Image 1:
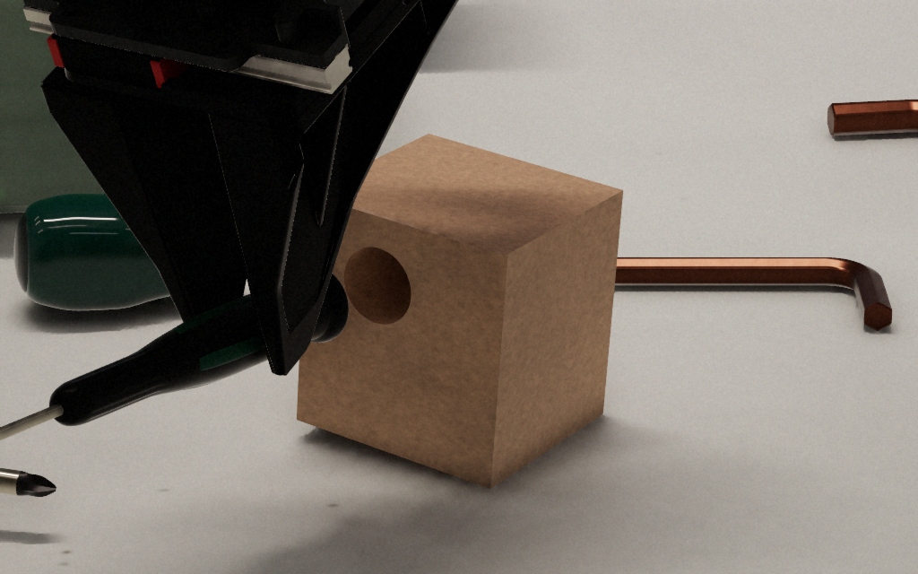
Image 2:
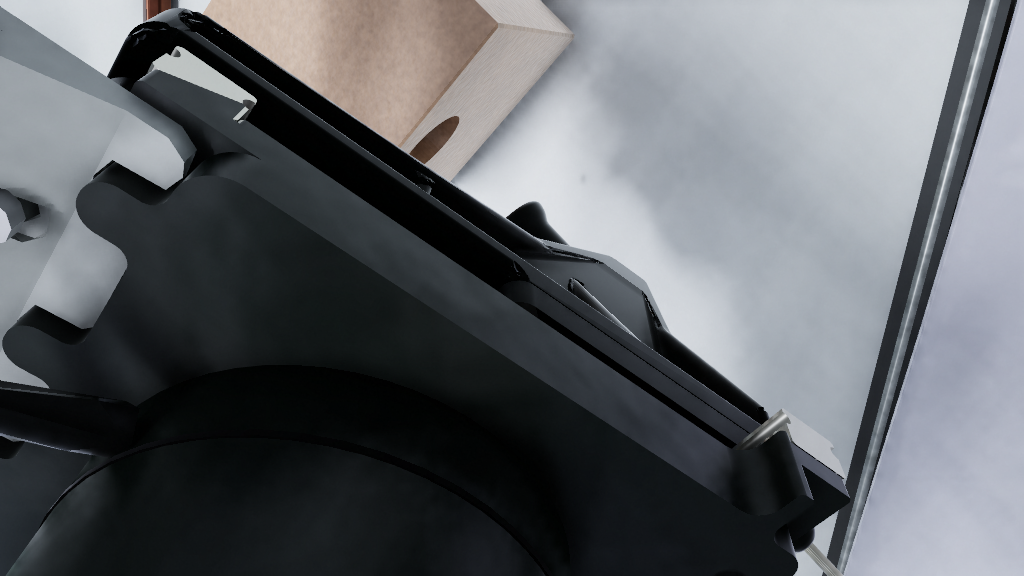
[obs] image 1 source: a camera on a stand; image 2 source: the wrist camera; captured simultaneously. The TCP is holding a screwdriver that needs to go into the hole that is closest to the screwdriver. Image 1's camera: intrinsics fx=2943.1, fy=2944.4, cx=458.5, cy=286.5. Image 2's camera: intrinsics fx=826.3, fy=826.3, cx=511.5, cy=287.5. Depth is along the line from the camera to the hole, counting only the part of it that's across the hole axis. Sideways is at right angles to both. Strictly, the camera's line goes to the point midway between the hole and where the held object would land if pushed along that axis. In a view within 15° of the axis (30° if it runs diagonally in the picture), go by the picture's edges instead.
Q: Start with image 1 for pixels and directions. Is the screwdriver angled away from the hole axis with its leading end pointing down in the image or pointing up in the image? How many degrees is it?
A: Down, 3°
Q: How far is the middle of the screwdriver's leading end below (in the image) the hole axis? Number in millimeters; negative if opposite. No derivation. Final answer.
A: -3.2
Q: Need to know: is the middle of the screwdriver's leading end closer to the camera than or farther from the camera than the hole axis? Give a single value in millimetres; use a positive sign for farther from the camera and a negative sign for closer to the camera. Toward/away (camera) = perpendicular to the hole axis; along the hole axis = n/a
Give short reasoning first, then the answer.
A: Image 1: leading end at (319, 301), hole at (377, 285)
Image 2: leading end at (504, 225), hole at (429, 146)
Let g be the gap along the axis, d the offset away from image 1's camera, and s the offset downward in image 1
s ≈ -3.2 mm
In image 1 it looks 14.0 mm out along the axis: 0.64 g + 0.77 d = 14.0
In image 2 it looks 25.1 mm out along the axis: 0.97 g + 0.21 d + 0.12 s = 25.1
Solving: g = 27.2 mm, d = -4.5 mm
=> -4.5
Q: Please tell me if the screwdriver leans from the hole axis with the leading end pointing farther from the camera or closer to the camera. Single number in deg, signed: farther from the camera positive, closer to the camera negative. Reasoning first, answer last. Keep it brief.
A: Leading end at (319, 301)
50 mm back along its center line: (194, 353)
If it were straight, that would be at (192, 369)
The difference has a component of 9.0 px closer to the camera
At about 3.18 px/mm, that's 9.0 / 3.18 = 2.8 mm
Its rear end leans asin(2.8 / 50) = 3° that way, so its leading end points farther from the camera
=> 3
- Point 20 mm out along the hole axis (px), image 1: (330, 310)
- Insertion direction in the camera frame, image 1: [0.55, -0.30, 0.78]
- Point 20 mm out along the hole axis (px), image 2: (486, 204)
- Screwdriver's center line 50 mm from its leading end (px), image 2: (653, 382)
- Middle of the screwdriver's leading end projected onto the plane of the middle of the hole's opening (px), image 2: (424, 143)
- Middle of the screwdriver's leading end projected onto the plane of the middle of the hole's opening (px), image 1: (383, 267)
